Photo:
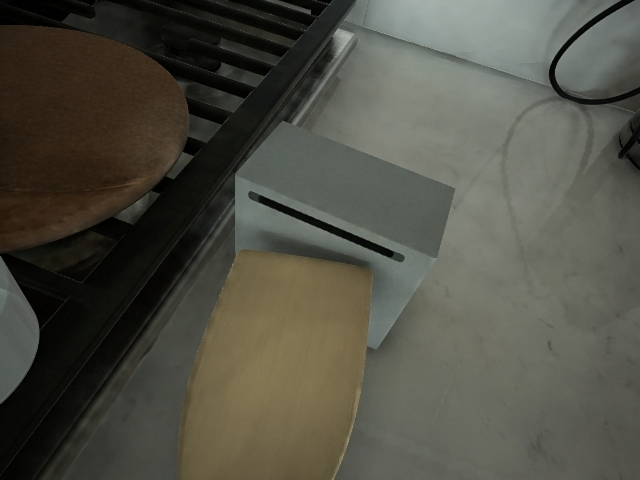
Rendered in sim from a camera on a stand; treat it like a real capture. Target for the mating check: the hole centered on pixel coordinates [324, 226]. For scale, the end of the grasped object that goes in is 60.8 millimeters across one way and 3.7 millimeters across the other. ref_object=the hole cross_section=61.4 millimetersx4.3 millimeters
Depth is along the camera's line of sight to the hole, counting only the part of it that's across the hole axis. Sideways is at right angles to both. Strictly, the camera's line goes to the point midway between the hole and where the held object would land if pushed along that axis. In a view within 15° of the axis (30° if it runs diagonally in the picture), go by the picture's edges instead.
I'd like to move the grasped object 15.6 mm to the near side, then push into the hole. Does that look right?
Not yet. Swing the grasped object's tail end 13° left and 3° to the near side, pivoting on its leading end. Turn it 9° clockwise, as seen from its tail end. Then make that move, and slide it straight in.
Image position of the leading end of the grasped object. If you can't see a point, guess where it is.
[305, 257]
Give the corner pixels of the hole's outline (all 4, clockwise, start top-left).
[258, 194], [394, 252], [391, 258], [257, 201]
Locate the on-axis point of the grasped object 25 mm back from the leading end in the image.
[292, 309]
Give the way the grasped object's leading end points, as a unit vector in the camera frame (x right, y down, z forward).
[0.18, -0.80, 0.57]
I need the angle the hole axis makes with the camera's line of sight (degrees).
49°
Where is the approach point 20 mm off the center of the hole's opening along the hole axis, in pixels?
[304, 260]
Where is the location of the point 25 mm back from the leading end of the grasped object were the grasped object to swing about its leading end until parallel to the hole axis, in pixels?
[279, 302]
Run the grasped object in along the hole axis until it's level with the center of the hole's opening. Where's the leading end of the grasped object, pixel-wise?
[311, 245]
